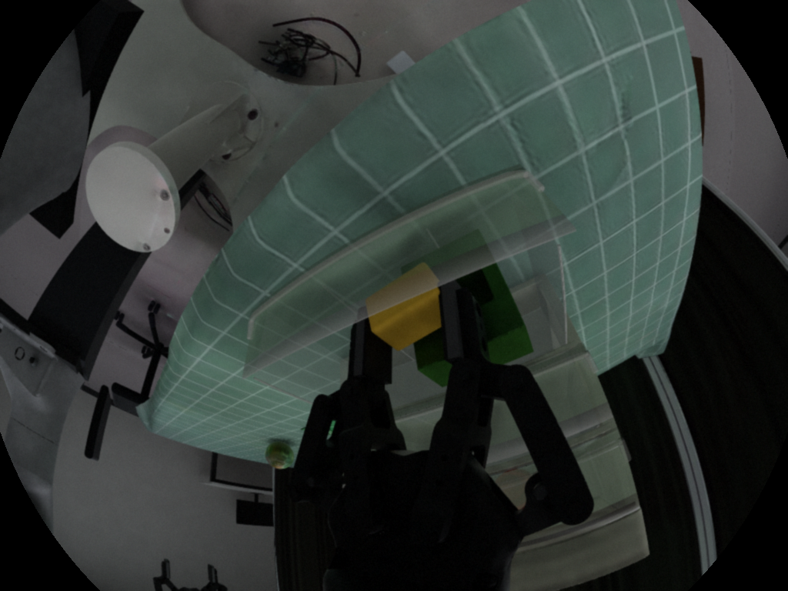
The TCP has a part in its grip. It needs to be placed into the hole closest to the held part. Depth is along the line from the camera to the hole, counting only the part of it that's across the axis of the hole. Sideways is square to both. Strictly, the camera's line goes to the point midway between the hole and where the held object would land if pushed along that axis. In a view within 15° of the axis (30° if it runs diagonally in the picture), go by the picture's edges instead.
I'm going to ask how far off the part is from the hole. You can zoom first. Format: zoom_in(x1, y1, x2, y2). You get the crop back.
zoom_in(350, 250, 550, 450)
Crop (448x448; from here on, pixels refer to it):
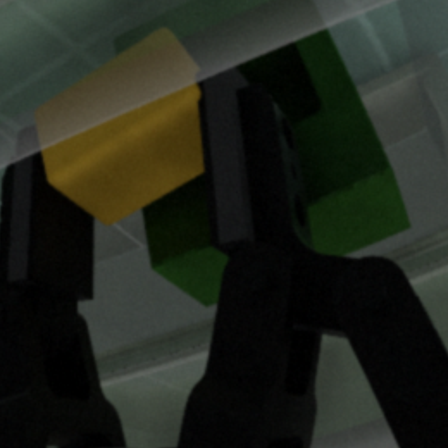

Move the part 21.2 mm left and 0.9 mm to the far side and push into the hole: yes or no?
No. That move goes the wrong way. Turn the part 8° clockwise, as seen from its tail end. Move the part 21.2 mm right and 0.9 mm to the far side. Then guide it straight in.

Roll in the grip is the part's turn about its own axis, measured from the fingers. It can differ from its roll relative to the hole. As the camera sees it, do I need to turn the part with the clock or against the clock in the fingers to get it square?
with

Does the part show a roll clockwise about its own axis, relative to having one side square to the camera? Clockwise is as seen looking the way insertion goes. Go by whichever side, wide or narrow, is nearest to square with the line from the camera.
Yes
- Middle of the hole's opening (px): (236, 104)
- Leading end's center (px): (161, 155)
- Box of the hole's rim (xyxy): [160, 37, 323, 174]
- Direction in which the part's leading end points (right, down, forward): [0.54, 0.53, 0.66]
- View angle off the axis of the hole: 39°
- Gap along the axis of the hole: 4.4 mm
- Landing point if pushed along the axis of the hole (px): (169, 164)
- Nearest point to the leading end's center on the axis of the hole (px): (230, 94)
